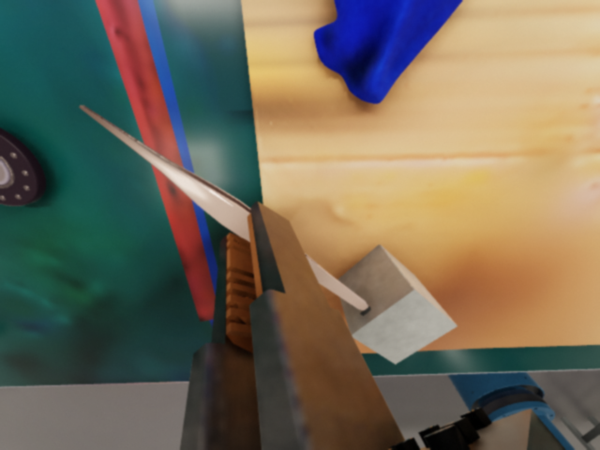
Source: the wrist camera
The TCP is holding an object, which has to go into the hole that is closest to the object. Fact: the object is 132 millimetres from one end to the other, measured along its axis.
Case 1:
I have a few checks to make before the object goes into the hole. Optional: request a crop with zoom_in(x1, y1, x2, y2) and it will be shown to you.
zoom_in(330, 260, 430, 360)
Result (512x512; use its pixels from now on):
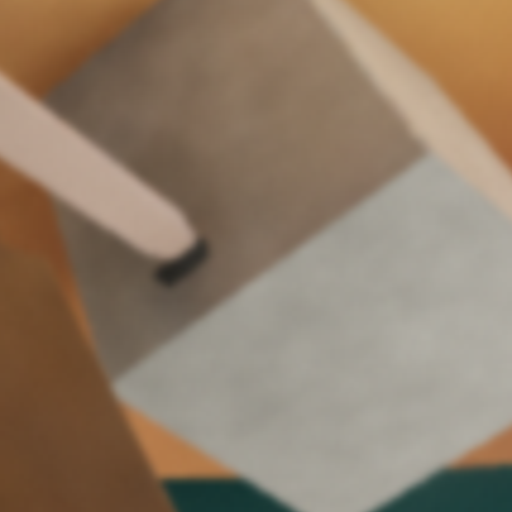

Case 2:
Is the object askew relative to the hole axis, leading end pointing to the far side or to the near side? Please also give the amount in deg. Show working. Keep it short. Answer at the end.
If it were straight, the object would be seen about 46° from end-on
It's seen about 42° from end-on
Its rear end leans 46 - 42 = 4° to the near side, so its leading end points to the far side
So: far side, 4 deg
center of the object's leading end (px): (180, 244)
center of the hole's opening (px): (181, 265)
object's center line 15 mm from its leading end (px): (84, 176)
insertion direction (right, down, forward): [0.75, 0.59, 0.31]
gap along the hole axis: 1.4 mm
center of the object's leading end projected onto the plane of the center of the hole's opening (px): (188, 251)
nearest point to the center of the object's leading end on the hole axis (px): (172, 258)
